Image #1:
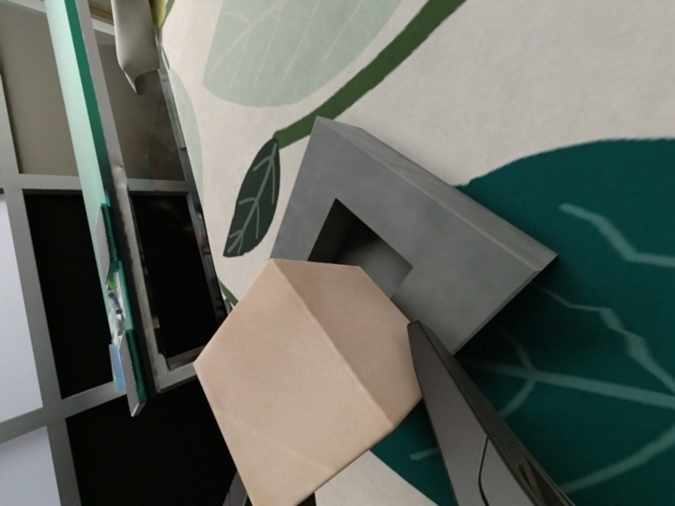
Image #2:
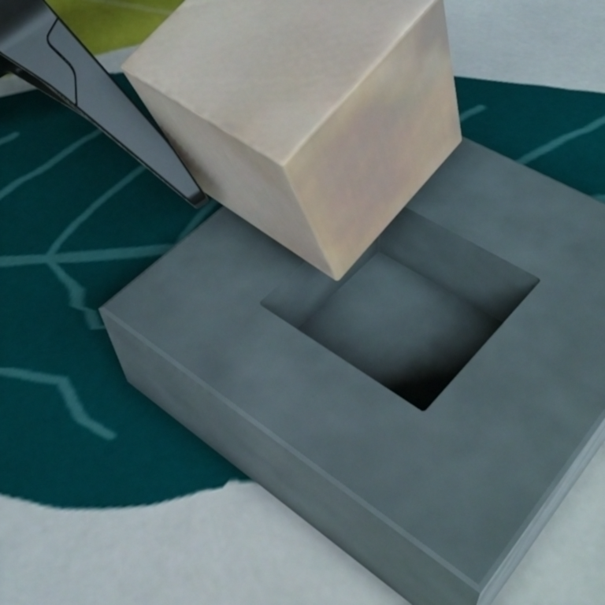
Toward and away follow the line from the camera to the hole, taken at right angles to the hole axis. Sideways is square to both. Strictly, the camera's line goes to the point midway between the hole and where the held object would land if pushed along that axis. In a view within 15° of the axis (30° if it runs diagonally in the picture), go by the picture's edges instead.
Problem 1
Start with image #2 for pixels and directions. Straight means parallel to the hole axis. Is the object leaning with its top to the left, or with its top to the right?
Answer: Top to the left
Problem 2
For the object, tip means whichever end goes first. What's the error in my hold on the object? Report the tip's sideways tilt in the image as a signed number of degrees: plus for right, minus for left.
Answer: 10.9°
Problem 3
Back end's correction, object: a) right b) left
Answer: a
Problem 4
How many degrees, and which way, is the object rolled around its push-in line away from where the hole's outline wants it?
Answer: 2.9° clockwise.
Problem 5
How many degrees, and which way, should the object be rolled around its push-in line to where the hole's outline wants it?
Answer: 2.9° counterclockwise.
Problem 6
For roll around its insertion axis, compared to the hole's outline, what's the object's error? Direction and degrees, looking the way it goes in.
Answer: Clockwise 2.9°
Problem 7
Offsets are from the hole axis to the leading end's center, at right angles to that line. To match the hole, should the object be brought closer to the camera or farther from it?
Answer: Closer
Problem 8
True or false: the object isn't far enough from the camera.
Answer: False
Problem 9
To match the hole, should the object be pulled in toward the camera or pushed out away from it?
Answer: Pulled in
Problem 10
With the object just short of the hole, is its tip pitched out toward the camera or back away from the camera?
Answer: Back away from the camera
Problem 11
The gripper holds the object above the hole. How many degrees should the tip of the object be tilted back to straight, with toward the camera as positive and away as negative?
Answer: +12.6°
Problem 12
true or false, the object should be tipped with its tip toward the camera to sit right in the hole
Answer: true
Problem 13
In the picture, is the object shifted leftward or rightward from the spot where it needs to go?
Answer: It's shifted leftward.
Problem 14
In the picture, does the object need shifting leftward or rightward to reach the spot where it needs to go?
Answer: It needs shifting rightward.
